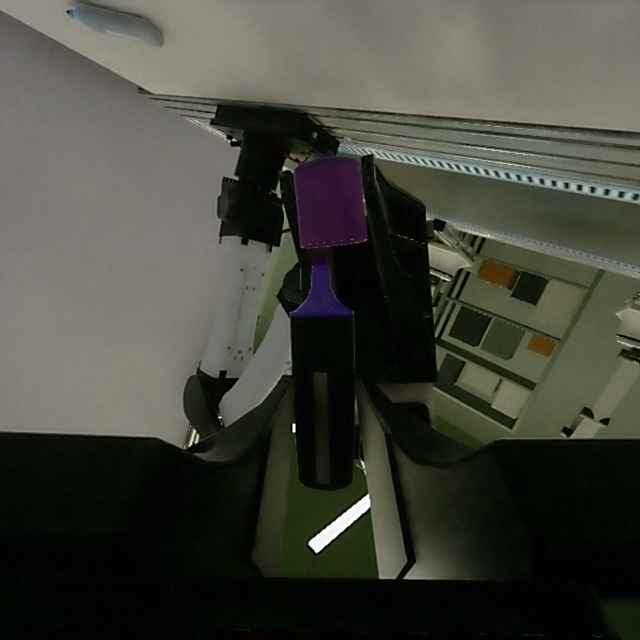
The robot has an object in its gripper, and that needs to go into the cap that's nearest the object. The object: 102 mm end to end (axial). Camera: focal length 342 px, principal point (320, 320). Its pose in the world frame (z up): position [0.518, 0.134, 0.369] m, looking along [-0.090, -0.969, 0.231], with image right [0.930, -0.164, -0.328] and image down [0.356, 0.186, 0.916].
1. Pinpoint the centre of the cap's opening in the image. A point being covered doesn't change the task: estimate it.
(333, 243)

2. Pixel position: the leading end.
(320, 250)

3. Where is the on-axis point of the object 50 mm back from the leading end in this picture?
(323, 367)

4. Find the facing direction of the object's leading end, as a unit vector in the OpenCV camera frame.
[-0.02, -1.00, -0.04]

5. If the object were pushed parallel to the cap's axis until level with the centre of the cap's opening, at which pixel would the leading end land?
(320, 247)

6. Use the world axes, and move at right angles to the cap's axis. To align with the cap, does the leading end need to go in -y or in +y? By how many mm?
Can't tell exactly from this view: probably between 4 mm +y and 15 mm +y. A closer look or another angle would help.

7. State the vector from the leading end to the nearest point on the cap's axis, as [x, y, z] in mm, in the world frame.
[5.9, 6.9, -3.4]

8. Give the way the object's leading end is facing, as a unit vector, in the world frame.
[-0.37, -0.15, -0.92]

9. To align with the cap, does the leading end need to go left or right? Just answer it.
Right

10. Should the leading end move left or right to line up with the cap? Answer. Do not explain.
Right

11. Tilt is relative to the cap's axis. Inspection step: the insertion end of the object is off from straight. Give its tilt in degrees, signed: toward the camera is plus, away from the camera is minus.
-4°

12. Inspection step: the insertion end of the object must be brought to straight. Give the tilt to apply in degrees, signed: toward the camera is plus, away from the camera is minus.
4°

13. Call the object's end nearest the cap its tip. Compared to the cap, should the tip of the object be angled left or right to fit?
Left.

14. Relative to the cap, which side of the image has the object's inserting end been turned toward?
Right

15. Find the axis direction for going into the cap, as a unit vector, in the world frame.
[-0.44, -0.07, -0.90]

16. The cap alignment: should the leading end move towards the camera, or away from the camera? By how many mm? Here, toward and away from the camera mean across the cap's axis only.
Hard to tell from this view: somewhere between 13 mm towards and 2 mm away. A closer look or another angle would help.
